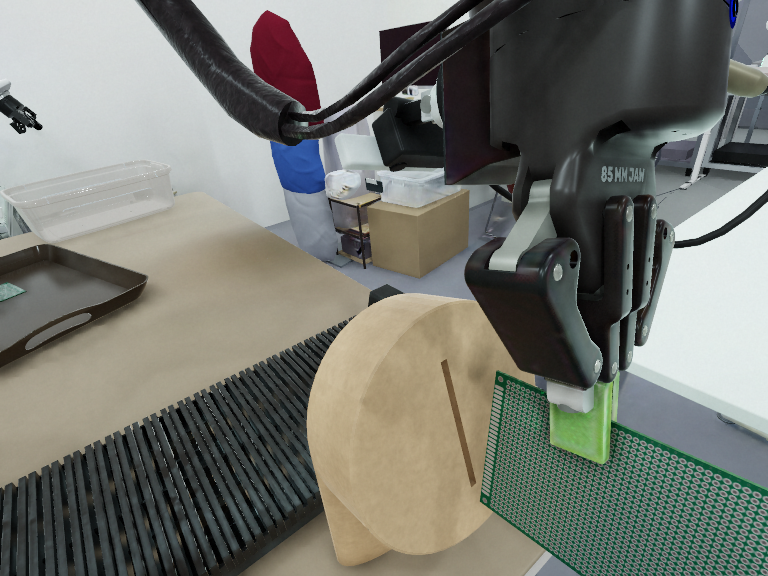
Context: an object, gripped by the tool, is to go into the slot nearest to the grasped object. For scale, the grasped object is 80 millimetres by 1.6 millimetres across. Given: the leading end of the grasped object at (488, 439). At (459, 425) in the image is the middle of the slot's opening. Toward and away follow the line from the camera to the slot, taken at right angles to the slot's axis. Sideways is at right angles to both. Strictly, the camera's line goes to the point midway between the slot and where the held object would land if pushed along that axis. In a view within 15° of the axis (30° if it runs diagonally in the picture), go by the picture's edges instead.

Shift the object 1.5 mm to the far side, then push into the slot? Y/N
No. That move goes the wrong way. Swing the object's back end 4.6° toward the top of the picture and 11.3° to the near side, pivoting on its leading end. Roll it 12.7° counterclockwise, as seen from its back end. Shift the object 1.5 mm to the near side. Then push it straight in.
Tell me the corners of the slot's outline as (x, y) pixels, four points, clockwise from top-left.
(440, 362), (446, 358), (476, 483), (471, 487)
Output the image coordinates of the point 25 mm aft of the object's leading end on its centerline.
(531, 464)
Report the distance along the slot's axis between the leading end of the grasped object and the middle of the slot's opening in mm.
19.7 mm
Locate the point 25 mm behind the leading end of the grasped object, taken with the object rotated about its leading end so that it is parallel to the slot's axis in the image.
(529, 458)
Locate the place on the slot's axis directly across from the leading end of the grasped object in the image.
(486, 438)
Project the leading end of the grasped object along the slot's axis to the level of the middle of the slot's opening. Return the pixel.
(461, 426)
